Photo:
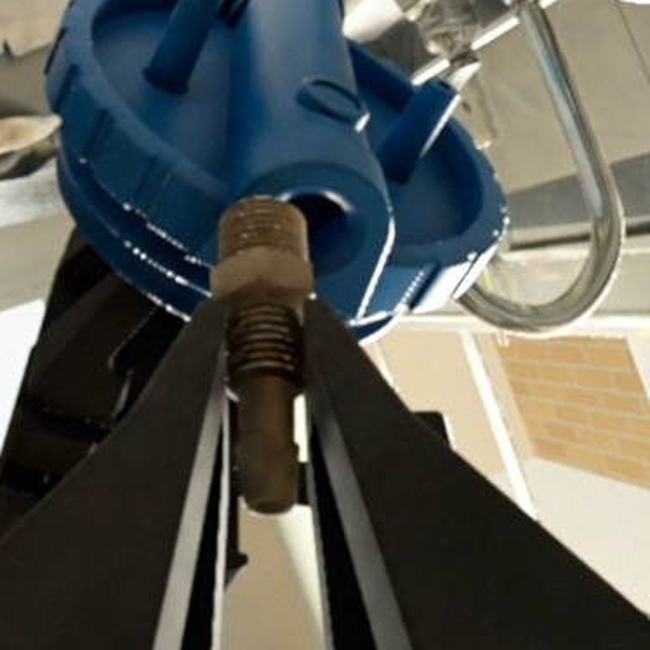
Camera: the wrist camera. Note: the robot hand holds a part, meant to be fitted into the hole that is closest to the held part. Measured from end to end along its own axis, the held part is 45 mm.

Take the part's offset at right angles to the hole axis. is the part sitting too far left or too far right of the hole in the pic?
too far left

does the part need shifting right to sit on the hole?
yes

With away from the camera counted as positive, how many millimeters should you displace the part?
8 mm

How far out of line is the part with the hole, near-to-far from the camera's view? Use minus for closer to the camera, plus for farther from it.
-8 mm

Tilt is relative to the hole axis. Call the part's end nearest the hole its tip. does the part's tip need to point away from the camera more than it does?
yes

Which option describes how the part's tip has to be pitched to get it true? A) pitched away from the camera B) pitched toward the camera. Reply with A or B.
A
